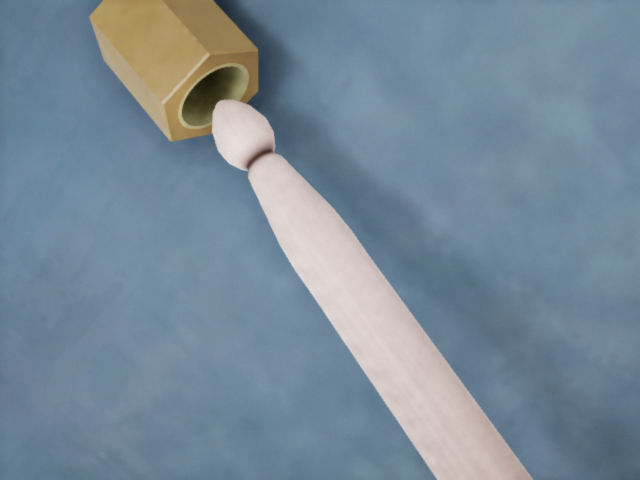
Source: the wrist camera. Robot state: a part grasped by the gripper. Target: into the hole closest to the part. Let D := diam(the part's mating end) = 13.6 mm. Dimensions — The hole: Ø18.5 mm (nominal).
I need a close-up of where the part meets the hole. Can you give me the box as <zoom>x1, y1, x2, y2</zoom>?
<zoom>100, 20, 390, 310</zoom>
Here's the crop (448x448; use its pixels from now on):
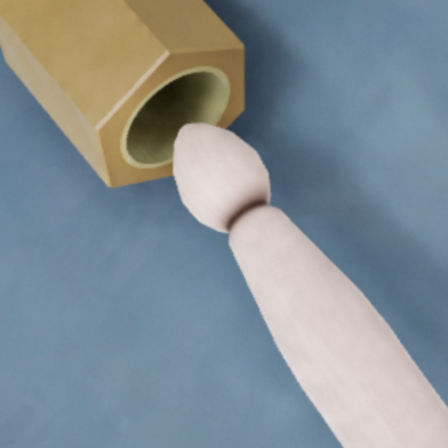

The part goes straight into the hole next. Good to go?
Not yet. Swing the part's rear end 5 degrees to the right and 4 degrees away from the viewer, pivoting on its leading end. Then slide it straight in.
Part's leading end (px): (185, 128)
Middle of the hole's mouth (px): (176, 119)
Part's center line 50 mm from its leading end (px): (363, 376)
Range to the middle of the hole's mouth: 15.7 cm
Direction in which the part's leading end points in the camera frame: [-0.55, -0.77, 0.33]
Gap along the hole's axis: 1 mm
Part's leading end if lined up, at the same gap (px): (181, 124)
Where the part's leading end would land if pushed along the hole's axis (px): (180, 122)
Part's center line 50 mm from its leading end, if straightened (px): (389, 363)
